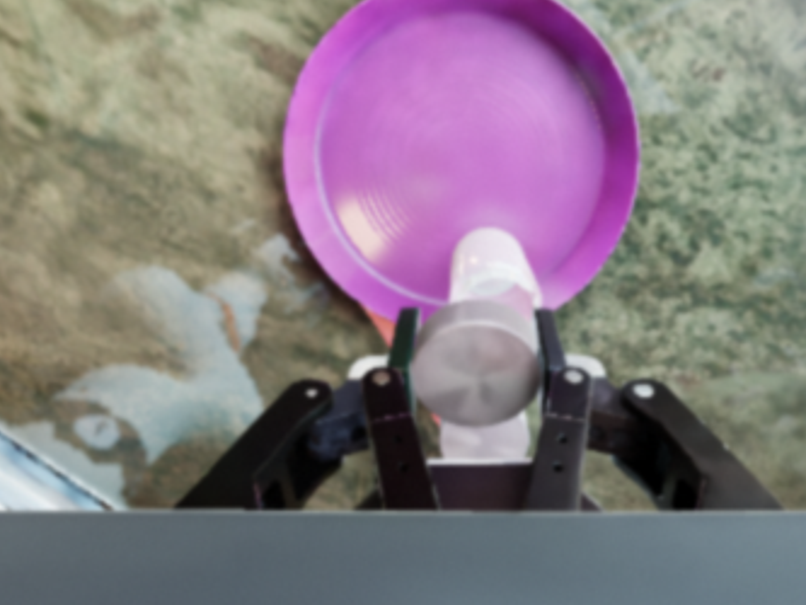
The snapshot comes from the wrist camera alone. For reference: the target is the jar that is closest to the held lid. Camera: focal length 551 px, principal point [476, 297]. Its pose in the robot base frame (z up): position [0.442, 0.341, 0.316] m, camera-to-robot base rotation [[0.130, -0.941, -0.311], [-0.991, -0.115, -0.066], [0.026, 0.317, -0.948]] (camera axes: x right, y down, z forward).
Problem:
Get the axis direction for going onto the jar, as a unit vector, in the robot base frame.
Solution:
[0.00, 0.00, -1.00]
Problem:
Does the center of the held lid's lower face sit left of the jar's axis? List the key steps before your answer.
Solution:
Leading end at [476, 352], jar at [497, 315]
Gap along the axis ≈ 48.4 mm
Pushed straight on, it lands at [473, 305]
Its miss has a component of 22.7 px left
Scale that way ≈ 2.31 px/mm
Offset = 22.7 / 2.31 = 9.8 mm
Answer: yes
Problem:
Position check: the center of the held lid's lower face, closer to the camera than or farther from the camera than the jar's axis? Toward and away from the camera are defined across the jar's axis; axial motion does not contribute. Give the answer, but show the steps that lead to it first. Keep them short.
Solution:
Leading end at [476, 352], jar at [497, 315]
Gap along the axis ≈ 48.4 mm
Pushed straight on, it lands at [473, 305]
Its miss has a component of 12.5 px closer to the camera
Scale that way ≈ 2.17 px/mm
Offset = 12.5 / 2.17 = 5.8 mm
Answer: closer
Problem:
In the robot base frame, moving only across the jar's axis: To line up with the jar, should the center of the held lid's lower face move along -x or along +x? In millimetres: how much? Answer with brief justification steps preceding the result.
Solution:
Move right ≈ 9.8 mm, along [0.24, -0.97, 0.00]
Move farther from the camera ≈ 5.8 mm, along [-0.97, -0.24, 0.00]
x: 9.8 × 0.24 + 5.8 × -0.97 = -3.3 mm
Answer: -x, 3.3 mm
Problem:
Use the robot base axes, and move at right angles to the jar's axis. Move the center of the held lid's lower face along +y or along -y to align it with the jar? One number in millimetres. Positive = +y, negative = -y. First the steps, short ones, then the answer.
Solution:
Move right ≈ 9.8 mm, along [0.24, -0.97, 0.00]
Move farther from the camera ≈ 5.8 mm, along [-0.97, -0.24, 0.00]
y: 9.8 × -0.97 + 5.8 × -0.24 = -10.9 mm
Answer: -10.9
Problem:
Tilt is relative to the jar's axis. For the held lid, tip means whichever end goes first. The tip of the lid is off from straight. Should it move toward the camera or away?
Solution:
away
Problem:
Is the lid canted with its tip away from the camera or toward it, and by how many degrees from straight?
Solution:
Tip toward the camera, 11°
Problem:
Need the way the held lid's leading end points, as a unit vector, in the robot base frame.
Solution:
[0.19, 0.01, -0.98]
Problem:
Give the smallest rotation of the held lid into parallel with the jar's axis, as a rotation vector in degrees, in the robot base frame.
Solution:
[0, 11, 0]
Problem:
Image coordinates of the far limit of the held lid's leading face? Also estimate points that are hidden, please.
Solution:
[483, 399]
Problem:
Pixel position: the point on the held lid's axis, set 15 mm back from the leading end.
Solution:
[476, 378]
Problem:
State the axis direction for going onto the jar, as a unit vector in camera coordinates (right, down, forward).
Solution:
[-0.03, -0.32, 0.95]
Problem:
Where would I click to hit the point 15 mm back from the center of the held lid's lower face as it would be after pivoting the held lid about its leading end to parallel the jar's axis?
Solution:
[477, 371]
